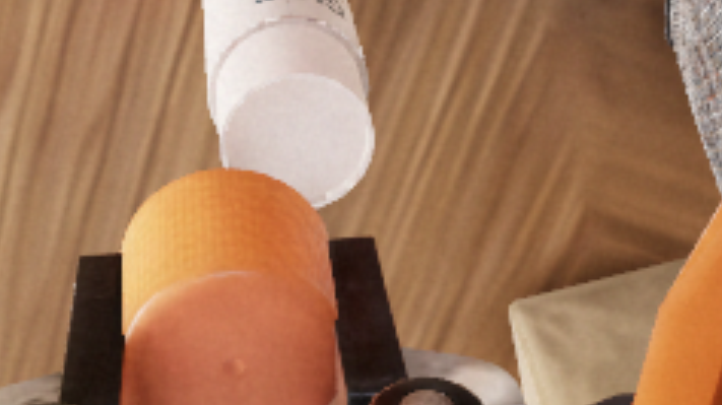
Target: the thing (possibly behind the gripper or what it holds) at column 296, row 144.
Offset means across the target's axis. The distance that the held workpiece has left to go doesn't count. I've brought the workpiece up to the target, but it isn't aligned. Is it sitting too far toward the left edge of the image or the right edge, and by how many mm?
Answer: The left edge, 12.0 mm
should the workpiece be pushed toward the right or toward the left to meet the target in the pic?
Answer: toward the right
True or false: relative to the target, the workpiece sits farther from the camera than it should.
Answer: False
